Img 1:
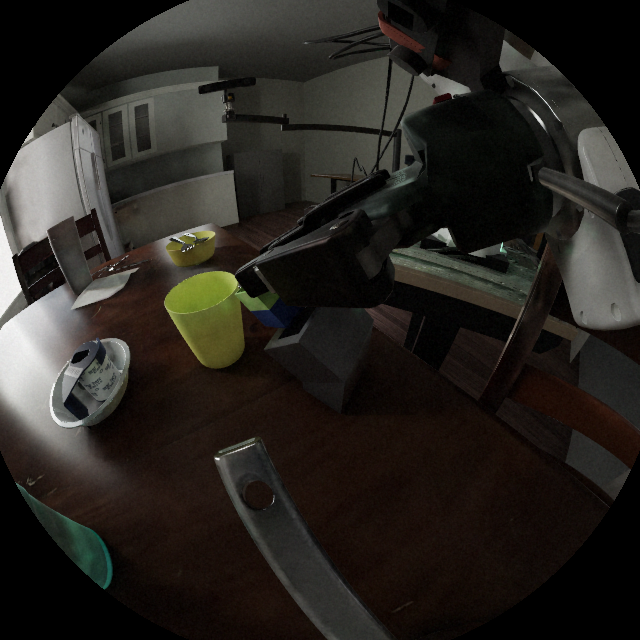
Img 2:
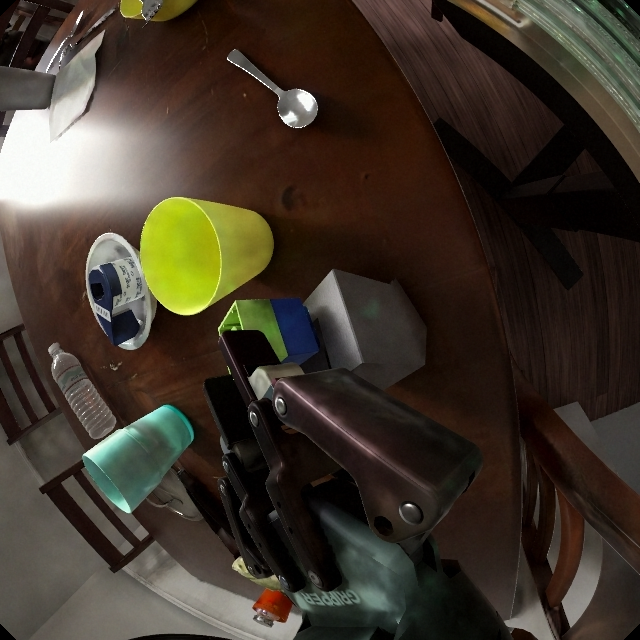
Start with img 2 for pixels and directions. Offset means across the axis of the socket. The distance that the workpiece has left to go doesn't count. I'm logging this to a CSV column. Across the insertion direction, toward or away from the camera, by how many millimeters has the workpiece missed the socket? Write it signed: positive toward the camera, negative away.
-2.1

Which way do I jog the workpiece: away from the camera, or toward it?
toward

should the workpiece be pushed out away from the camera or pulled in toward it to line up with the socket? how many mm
pulled in toward the camera, 2.1 mm

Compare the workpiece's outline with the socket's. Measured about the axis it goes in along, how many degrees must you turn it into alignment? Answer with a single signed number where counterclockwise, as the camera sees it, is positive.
+5 degrees

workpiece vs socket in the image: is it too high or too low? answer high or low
high

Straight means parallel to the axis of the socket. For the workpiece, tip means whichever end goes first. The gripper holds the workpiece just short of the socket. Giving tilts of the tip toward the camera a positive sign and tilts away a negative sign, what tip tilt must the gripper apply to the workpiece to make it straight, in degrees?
+4°

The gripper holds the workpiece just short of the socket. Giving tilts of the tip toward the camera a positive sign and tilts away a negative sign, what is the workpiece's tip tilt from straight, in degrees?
-4°

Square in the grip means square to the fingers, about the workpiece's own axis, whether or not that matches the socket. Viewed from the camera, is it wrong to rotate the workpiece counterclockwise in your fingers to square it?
No

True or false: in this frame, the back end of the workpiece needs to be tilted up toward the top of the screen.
True

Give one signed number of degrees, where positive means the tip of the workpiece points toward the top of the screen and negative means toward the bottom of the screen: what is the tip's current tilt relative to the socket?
11
